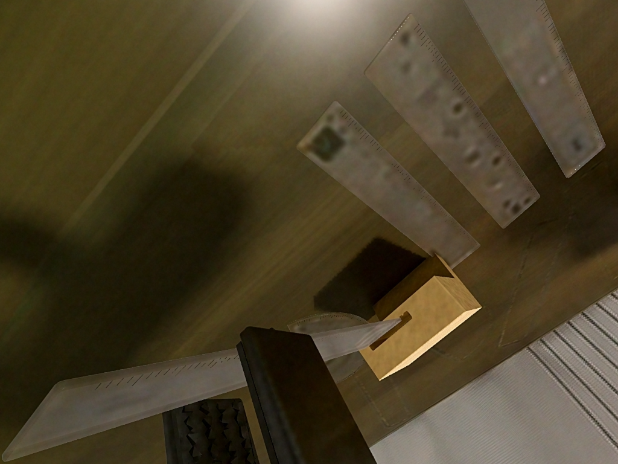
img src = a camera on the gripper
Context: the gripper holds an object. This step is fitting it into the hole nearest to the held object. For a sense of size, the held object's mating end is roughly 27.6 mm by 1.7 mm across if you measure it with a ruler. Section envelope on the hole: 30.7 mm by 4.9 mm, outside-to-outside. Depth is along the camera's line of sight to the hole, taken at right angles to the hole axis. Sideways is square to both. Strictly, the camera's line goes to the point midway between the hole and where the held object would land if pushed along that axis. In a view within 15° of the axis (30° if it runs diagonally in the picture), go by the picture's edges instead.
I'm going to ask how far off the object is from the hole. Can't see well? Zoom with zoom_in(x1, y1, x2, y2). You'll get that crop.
zoom_in(290, 280, 430, 420)
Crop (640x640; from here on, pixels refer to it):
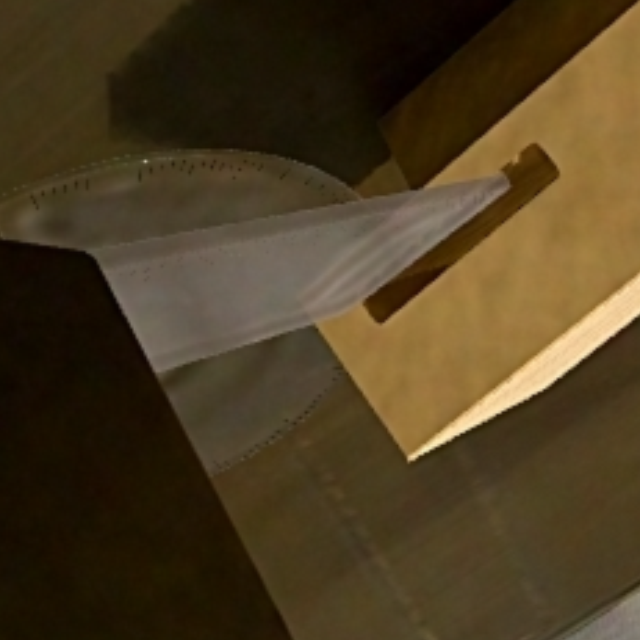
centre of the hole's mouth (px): (455, 235)
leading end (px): (424, 245)
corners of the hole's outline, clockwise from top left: (354, 293), (535, 139), (563, 173), (378, 327)
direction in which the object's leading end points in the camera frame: [0.57, 0.13, 0.81]
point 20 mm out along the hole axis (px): (389, 252)
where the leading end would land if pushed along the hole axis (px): (441, 240)
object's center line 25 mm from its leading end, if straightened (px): (333, 268)
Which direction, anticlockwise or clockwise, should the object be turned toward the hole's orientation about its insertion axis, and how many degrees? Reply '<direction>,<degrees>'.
anticlockwise,3
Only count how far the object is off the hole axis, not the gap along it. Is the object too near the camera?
No
